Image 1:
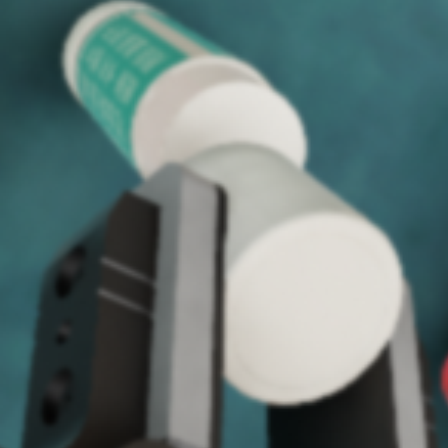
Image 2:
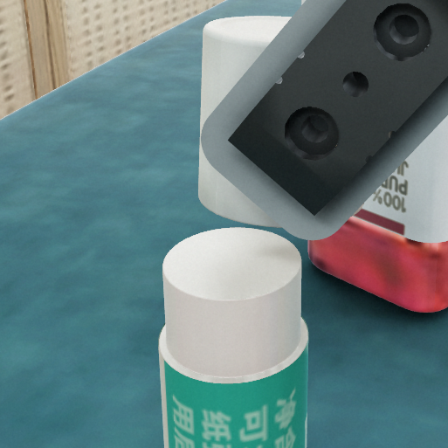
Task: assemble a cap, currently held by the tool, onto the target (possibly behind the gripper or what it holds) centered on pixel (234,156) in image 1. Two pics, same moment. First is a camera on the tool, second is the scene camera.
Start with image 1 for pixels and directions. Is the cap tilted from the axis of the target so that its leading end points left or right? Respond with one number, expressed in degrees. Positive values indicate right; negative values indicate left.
-5
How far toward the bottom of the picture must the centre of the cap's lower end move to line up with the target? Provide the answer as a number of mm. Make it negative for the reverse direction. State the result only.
-6.7
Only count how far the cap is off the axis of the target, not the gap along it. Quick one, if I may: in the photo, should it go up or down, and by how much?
Up, 6.7 mm
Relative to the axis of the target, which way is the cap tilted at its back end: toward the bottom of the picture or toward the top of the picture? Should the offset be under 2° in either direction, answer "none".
down
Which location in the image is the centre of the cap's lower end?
(228, 229)
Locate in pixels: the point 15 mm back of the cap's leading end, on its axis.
(273, 275)
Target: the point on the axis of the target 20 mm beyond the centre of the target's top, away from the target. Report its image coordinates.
(280, 194)
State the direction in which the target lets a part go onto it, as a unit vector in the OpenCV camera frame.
[-0.33, -0.35, 0.88]
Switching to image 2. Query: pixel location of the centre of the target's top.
(232, 260)
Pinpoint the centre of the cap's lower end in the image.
(281, 196)
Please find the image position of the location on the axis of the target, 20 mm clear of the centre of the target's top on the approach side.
(229, 145)
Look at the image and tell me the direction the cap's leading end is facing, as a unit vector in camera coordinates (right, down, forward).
[-0.07, 0.97, 0.23]
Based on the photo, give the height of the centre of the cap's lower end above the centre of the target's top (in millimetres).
12.4
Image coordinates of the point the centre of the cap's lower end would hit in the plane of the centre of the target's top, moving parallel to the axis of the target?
(282, 267)
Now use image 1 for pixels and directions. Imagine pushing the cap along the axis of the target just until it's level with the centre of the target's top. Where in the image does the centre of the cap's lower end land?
(204, 203)
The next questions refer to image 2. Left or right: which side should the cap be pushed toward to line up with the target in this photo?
left
